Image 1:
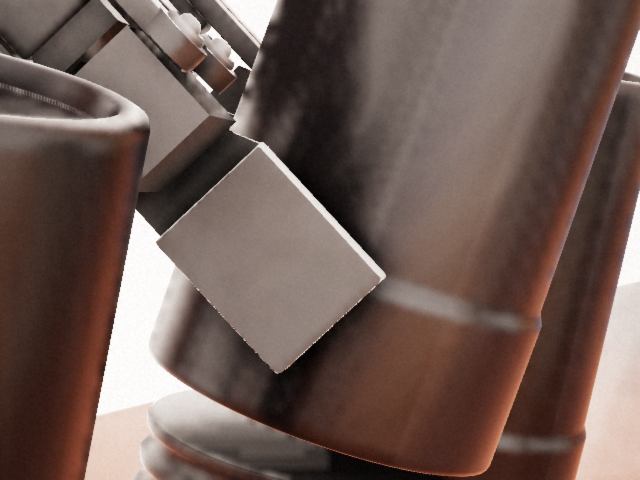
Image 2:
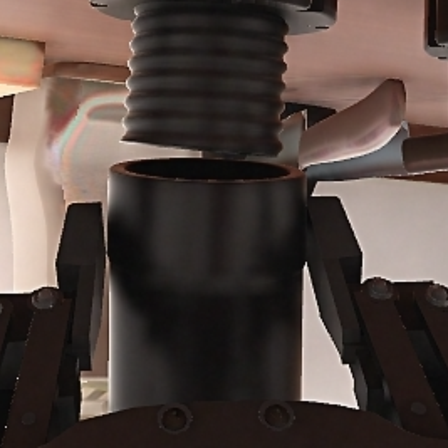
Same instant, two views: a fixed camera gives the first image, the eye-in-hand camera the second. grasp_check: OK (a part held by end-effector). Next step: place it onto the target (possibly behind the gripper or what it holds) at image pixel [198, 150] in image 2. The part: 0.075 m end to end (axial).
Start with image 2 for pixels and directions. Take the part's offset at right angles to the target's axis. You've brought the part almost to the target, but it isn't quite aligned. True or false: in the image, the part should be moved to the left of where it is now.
True

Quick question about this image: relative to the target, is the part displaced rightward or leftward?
It's displaced rightward.

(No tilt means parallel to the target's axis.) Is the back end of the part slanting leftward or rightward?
It slants rightward.

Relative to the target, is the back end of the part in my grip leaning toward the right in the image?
Yes

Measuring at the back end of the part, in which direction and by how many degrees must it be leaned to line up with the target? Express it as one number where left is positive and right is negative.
+3.8°

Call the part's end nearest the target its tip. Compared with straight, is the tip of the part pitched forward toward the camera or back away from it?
The tip is pitched forward toward the camera.

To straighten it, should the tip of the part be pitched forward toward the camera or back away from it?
The tip should be pitched back away from the camera.

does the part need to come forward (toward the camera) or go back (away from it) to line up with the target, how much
forward, 1.8 mm

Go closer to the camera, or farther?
Closer.

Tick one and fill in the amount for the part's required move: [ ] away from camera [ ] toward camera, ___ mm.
Toward camera, 1.8 mm
